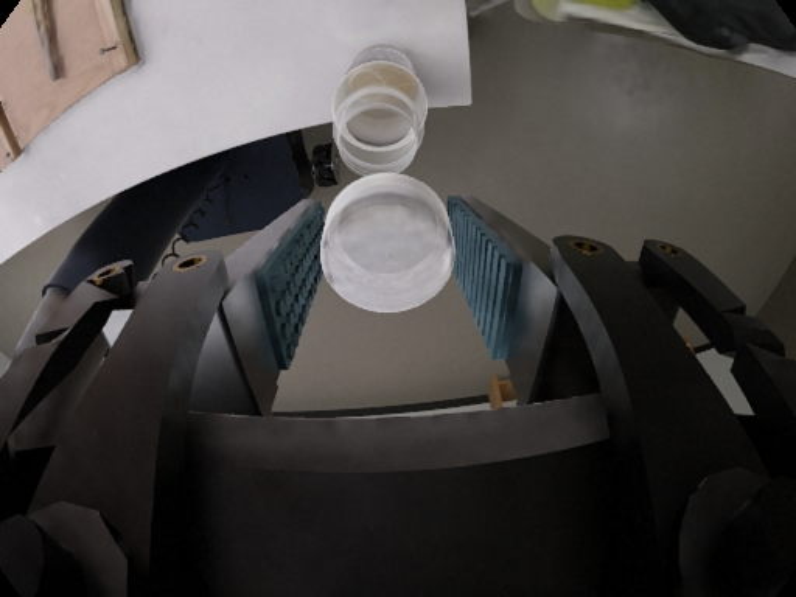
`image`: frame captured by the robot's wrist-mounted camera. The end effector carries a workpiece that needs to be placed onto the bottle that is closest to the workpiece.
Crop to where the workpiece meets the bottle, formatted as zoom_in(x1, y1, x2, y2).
zoom_in(220, 20, 550, 350)
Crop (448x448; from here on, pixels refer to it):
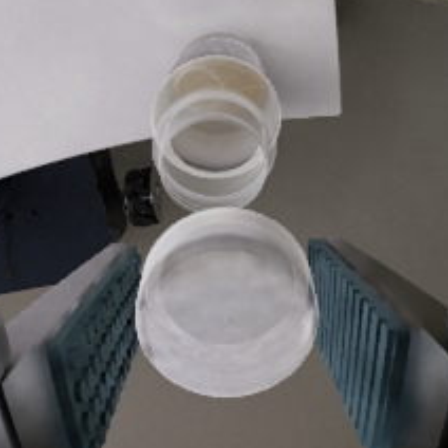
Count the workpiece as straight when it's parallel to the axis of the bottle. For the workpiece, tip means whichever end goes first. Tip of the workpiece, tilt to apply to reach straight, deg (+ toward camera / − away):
12.0°
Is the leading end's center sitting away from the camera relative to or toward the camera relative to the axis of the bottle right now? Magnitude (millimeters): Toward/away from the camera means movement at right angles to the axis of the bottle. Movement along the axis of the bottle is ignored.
away, 16.0 mm
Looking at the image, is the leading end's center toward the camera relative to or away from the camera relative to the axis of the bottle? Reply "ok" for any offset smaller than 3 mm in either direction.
away
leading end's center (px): (226, 287)
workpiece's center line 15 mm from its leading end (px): (226, 315)
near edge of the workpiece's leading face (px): (227, 205)
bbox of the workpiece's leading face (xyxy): [142, 206, 310, 357]
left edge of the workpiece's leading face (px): (143, 288)
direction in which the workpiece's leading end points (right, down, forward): [-0.03, -0.59, 0.80]
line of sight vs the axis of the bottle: 21.5 degrees
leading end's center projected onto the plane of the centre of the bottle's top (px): (224, 211)
